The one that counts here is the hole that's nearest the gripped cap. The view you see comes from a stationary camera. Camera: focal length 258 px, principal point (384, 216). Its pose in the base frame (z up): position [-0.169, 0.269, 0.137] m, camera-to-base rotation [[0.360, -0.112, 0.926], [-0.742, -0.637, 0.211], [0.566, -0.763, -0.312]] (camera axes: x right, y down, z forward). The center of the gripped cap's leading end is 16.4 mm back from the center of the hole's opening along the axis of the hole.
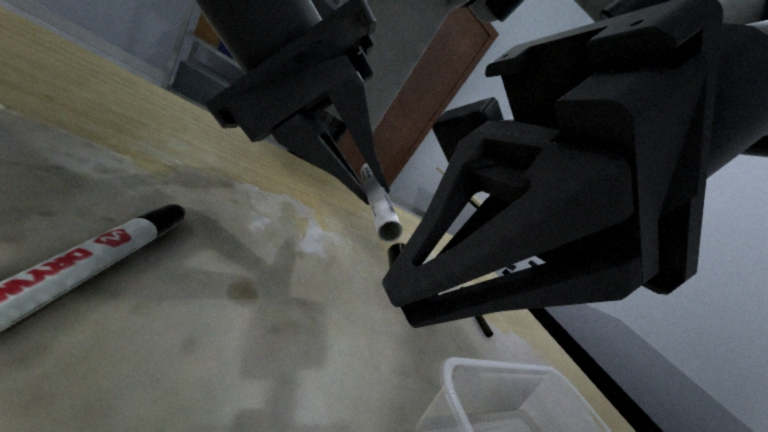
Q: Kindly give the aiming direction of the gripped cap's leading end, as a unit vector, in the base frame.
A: [0.81, 0.57, 0.08]

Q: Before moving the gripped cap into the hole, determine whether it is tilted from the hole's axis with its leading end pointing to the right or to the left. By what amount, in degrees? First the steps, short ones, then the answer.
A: Leading end at (398, 251)
10 mm back along its center line: (401, 265)
If it were straight, that would be at (403, 264)
The difference has a component of 2.0 px to the left
At about 2.16 px/mm, that's 2.0 / 2.16 = 0.9 mm
Its tail end leans asin(0.9 / 10) = 5° that way, so its leading end points to the right
Answer: 5° right

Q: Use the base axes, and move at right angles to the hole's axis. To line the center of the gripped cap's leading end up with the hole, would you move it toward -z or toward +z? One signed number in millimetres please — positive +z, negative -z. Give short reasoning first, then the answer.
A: Move to the right ≈ -0.7 mm, along [0.37, -0.48, 0.79]
Move away from the viewer ≈ -1.9 mm, along [0.48, -0.63, -0.61]
z: -0.7 × 0.79 + -1.9 × -0.61 = 0.6 mm
Answer: 0.6

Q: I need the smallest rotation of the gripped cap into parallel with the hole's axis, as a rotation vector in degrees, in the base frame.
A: [-3, 4, 2]

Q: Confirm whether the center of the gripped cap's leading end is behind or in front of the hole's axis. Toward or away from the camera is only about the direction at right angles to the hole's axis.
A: Behind

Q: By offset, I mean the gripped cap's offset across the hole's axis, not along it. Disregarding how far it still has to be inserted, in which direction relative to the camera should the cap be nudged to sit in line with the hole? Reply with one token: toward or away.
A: toward

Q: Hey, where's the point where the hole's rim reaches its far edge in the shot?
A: (393, 240)

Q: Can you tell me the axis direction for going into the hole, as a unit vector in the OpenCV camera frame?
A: [-0.17, -0.47, 0.86]

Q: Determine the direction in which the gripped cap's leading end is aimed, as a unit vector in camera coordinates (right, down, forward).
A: [-0.09, -0.52, 0.85]

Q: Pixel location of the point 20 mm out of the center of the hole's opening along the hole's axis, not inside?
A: (398, 253)

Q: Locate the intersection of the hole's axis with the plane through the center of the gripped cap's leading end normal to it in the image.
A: (396, 249)

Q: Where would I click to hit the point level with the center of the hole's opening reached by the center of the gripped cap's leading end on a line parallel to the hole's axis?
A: (392, 234)

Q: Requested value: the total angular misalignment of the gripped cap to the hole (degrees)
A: 5
